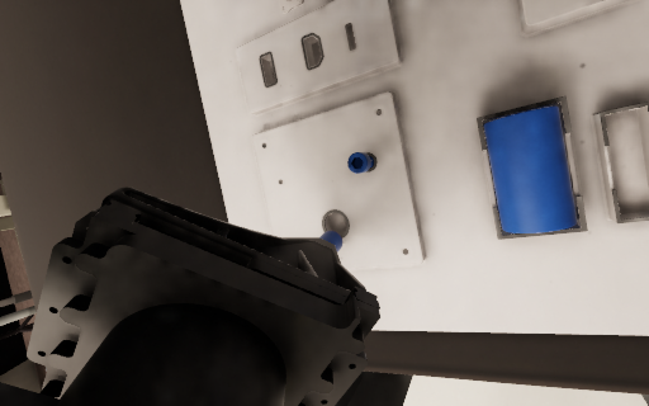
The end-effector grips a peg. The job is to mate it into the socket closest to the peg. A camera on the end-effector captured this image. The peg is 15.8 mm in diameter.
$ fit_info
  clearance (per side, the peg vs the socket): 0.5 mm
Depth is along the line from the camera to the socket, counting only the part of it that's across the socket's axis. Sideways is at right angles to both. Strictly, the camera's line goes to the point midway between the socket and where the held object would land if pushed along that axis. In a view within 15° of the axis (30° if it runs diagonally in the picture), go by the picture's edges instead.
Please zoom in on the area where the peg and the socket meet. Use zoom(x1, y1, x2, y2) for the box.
zoom(250, 180, 380, 310)
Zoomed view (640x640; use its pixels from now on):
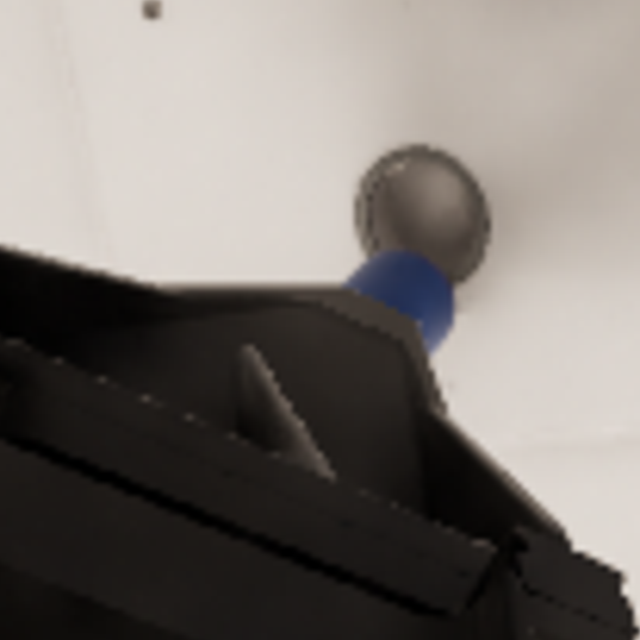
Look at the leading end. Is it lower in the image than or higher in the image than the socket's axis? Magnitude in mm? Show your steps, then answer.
Leading end at (402, 302), socket at (420, 220)
Gap along the axis ≈ 5.8 mm
Pushed straight in, it lands at (419, 292)
Its miss has a component of 63.2 px down in the image
Scale that way ≈ 7.06 px/mm
Offset = 63.2 / 7.06 = 9.0 mm
Final answer: lower, 9.0 mm
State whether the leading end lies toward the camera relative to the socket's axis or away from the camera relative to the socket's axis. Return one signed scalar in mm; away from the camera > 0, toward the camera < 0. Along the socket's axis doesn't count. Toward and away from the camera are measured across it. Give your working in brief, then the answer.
Leading end at (402, 302), socket at (420, 220)
Gap along the axis ≈ 5.8 mm
Pushed straight in, it lands at (419, 292)
Its miss has a component of 34.7 px away from the camera
Scale that way ≈ 6.22 px/mm
Offset = 34.7 / 6.22 = 5.6 mm
Final answer: +5.6
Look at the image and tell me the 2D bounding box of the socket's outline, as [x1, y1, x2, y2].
[367, 160, 476, 279]
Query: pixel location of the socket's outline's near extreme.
(469, 194)
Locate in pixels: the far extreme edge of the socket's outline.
(374, 246)
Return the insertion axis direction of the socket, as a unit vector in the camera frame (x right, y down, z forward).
[0.43, -0.14, 0.89]
